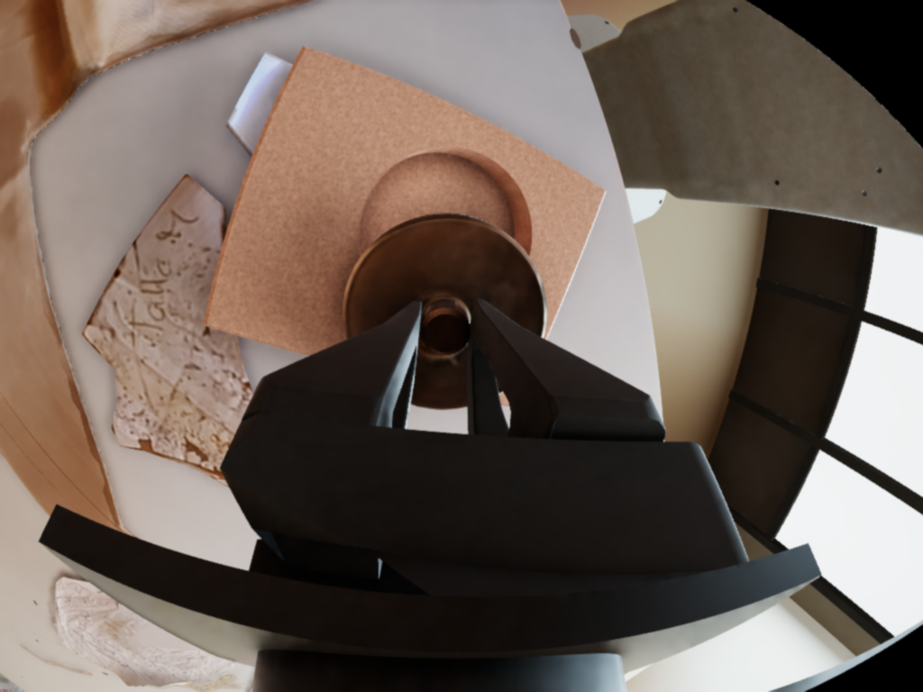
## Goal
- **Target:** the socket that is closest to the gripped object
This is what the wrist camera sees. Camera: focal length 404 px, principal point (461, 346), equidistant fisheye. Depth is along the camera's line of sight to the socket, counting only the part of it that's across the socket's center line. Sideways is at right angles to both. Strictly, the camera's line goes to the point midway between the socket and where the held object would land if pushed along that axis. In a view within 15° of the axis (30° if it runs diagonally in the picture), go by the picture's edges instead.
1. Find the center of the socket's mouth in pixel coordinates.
(450, 237)
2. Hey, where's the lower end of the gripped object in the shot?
(444, 308)
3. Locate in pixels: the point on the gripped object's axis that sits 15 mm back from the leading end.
(445, 321)
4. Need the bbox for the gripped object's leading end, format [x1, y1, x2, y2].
[350, 212, 538, 394]
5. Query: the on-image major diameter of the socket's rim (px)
180
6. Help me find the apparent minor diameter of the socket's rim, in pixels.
173
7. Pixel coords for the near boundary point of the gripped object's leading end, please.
(360, 263)
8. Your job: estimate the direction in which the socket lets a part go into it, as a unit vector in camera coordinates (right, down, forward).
[-0.32, -0.32, 0.89]
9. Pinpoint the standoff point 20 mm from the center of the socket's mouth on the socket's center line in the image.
(468, 241)
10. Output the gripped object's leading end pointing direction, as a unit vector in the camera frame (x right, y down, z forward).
[-0.05, -0.35, 0.93]
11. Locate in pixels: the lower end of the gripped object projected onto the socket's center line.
(460, 239)
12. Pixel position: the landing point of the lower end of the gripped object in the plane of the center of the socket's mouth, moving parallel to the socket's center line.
(436, 302)
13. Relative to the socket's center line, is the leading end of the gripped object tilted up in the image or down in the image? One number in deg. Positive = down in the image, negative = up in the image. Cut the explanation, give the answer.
-9
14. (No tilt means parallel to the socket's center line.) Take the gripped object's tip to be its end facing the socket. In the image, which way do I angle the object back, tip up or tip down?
Tip down
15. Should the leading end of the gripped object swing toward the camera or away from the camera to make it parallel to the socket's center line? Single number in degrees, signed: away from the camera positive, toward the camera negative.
-14
